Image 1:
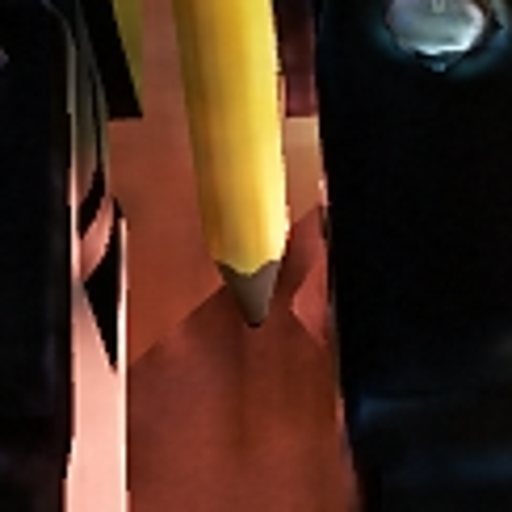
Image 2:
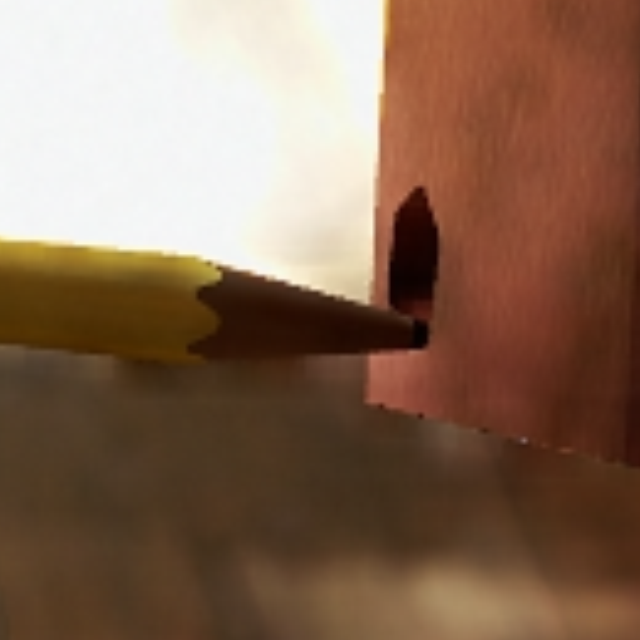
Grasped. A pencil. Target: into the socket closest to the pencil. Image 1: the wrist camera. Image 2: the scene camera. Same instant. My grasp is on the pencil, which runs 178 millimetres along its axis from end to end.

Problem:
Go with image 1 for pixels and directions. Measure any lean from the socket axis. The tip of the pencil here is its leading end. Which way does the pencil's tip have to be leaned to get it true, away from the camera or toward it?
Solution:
Toward
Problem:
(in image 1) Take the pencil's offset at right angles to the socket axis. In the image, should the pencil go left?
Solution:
No
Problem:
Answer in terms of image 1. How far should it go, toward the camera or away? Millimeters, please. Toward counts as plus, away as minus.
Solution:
-1.9 mm
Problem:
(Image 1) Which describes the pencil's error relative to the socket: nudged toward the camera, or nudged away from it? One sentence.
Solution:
It's nudged toward the camera.
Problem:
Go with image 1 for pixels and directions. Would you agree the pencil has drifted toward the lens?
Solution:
Yes
